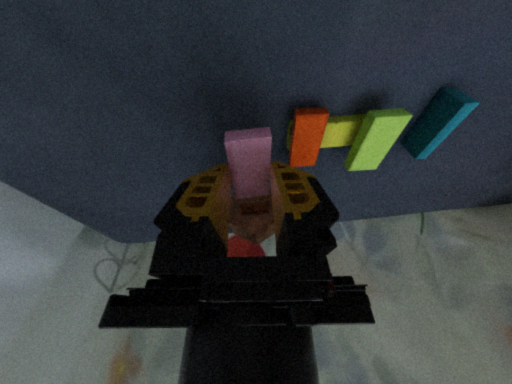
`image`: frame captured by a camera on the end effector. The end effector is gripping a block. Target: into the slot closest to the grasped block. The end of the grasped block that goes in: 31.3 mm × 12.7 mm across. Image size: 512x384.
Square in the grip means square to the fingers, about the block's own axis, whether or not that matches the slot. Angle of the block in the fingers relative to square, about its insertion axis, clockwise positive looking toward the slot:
-7.8°

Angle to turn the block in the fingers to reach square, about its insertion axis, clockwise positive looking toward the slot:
+7.8°

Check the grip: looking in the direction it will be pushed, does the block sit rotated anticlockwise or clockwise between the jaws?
It sits rotated anticlockwise between the jaws.

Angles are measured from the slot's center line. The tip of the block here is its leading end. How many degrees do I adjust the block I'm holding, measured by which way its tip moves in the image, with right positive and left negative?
1.8°

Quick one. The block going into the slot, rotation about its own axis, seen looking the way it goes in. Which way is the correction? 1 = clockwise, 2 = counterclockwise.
1

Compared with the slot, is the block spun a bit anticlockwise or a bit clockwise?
anticlockwise
